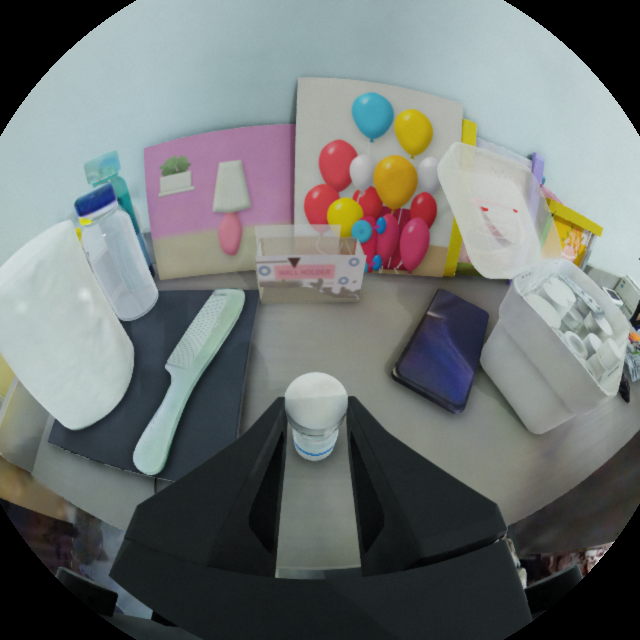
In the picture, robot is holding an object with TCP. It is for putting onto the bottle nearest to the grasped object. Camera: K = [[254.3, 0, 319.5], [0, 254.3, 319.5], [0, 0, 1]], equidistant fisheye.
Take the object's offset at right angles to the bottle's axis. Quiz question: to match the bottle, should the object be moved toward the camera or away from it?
Away from it
